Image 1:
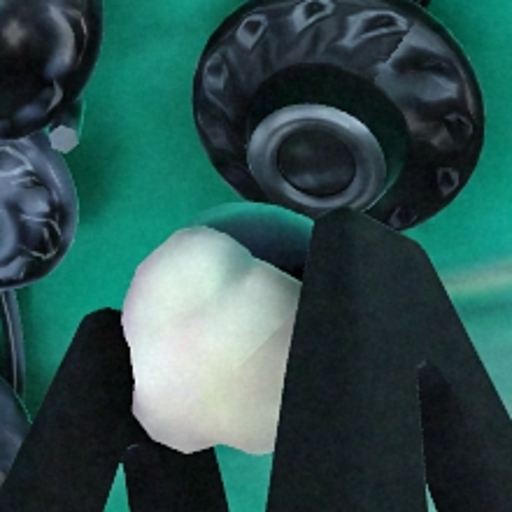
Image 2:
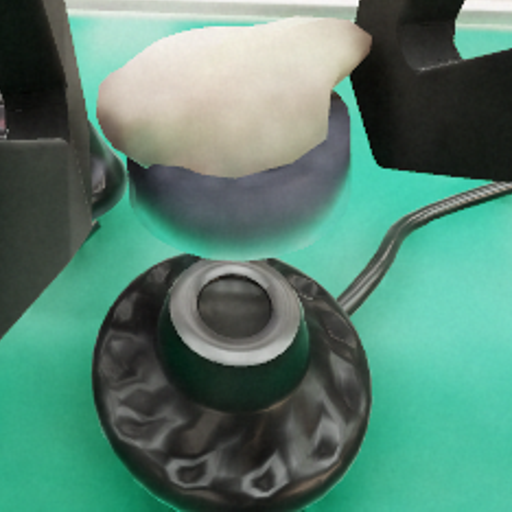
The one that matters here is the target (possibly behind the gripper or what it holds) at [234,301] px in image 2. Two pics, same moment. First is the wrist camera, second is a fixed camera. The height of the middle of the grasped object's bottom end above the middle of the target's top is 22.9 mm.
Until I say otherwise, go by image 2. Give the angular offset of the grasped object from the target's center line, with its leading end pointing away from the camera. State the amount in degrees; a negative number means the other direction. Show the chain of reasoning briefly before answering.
Leading end at [237, 180]
10 mm back along its center line: [234, 104]
If it were straight, that would be at [243, 106]
The difference has a component of 2.4 px further from the camera
At about 5.04 px/mm, that's 2.4 / 5.04 = 0.5 mm
Its back end leans asin(0.5 / 10) = 3° that way, so its leading end points nearer to the camera
=> -3

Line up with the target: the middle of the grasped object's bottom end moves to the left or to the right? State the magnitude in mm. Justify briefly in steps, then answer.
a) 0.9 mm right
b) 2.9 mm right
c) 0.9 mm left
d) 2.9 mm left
Leading end at [237, 180], target at [234, 301]
Gap along the axis ≈ 22.9 mm
Pushed straight on, it lands at [227, 312]
Its miss has a component of 6.4 px to the left
Scale that way ≈ 7.39 px/mm
Offset = 6.4 / 7.39 = 0.9 mm
=> a

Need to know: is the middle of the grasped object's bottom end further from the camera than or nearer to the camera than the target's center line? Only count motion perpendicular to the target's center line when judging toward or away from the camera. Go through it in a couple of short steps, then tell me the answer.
Image 2: leading end at [237, 180], target at [234, 301]
Image 1: leading end at [271, 295], target at [314, 166]
Let g be the gap along the axis, d the offset away from image 2's camera, and s the offset to the right in image 2
s ≈ -0.9 mm
In image 2 it looks 12.8 mm out along the axis: 0.62 g + 0.78 d + 0.01 s = 12.8
In image 1 it looks 15.2 mm out along the axis: 0.59 g - 0.65 d - 0.48 s = 15.2
Solving: g = 23.0 mm, d = -1.9 mm
=> Nearer
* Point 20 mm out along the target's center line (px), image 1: [279, 264]
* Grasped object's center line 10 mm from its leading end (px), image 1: [239, 355]
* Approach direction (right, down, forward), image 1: [0.30, -0.51, 0.81]
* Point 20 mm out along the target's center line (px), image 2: [244, 189]
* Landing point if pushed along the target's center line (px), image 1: [313, 179]

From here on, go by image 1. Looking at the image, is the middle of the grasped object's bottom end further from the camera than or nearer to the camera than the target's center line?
Further

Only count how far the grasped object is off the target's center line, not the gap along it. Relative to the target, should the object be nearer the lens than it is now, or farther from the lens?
Nearer
